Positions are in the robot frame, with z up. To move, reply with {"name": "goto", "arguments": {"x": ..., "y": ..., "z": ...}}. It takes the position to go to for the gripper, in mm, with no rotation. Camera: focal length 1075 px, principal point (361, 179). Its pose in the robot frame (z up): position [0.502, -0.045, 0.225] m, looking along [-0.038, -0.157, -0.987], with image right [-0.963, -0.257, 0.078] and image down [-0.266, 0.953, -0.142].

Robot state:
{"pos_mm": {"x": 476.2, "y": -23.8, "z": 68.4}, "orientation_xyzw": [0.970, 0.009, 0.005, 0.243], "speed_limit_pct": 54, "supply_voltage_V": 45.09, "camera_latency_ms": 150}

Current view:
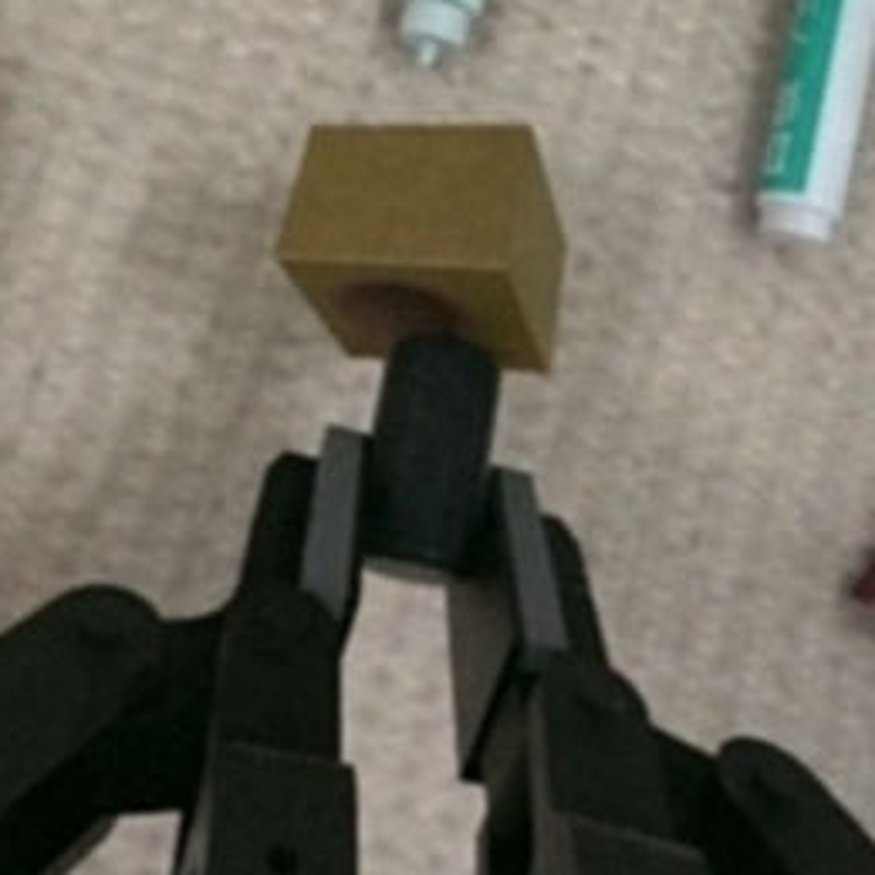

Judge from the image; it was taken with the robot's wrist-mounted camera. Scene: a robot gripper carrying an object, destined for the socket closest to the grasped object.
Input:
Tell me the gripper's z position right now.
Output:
68.4
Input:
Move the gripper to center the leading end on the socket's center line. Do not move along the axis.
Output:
{"name": "goto", "arguments": {"x": 484.5, "y": -25.1, "z": 71.8}}
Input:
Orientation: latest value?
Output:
[0.970, 0.009, 0.005, 0.243]
